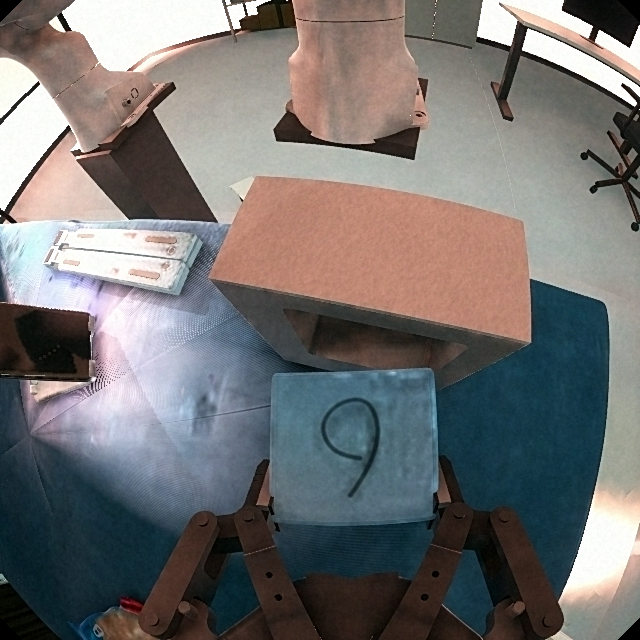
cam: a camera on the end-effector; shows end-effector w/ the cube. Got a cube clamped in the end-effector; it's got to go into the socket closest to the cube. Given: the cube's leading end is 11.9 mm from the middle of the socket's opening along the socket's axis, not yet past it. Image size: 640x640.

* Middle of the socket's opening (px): [370, 351]
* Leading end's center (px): [353, 378]
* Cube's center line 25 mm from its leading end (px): [354, 425]
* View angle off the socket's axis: 75°
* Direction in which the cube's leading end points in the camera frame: [-0.01, -0.96, 0.29]
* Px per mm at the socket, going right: 2.1
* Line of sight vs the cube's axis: 85°
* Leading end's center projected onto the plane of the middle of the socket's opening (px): [358, 357]

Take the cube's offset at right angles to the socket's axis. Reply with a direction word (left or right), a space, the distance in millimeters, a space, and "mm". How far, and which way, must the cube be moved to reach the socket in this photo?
right 5.6 mm

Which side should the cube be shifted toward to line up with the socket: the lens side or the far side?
the lens side

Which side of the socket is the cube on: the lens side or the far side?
the far side

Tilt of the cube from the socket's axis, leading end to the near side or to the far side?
Near side

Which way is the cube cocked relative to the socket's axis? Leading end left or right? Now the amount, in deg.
Left, 15°

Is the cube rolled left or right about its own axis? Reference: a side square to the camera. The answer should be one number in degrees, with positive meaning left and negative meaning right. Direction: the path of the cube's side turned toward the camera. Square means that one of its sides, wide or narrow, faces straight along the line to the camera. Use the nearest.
0
